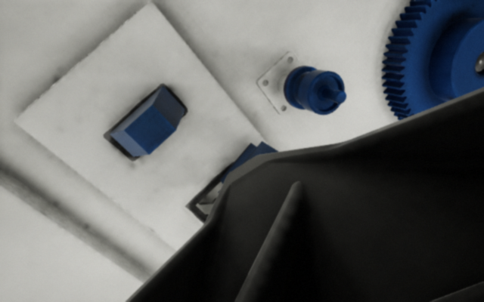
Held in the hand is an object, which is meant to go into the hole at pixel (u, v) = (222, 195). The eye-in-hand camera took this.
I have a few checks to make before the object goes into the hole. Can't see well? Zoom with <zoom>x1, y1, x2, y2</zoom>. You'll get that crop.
<zoom>140, 90, 290, 240</zoom>
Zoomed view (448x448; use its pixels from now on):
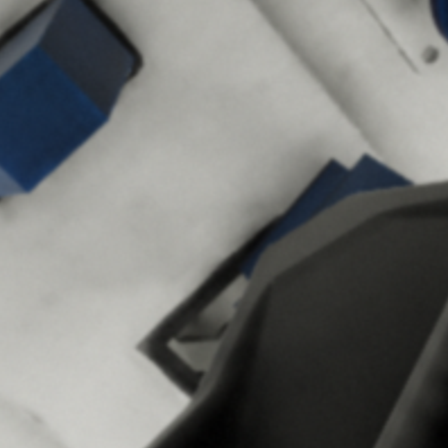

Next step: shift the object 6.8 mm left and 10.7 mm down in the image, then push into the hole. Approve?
No. Swing the object's rear end 5° right and 4° down in the image, pivoting on its leading end. Then make that move, and guide it straight in.
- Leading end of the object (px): [309, 232]
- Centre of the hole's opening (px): [247, 315]
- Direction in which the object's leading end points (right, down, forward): [-0.27, -0.23, 0.93]
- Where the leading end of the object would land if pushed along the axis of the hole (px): [301, 224]
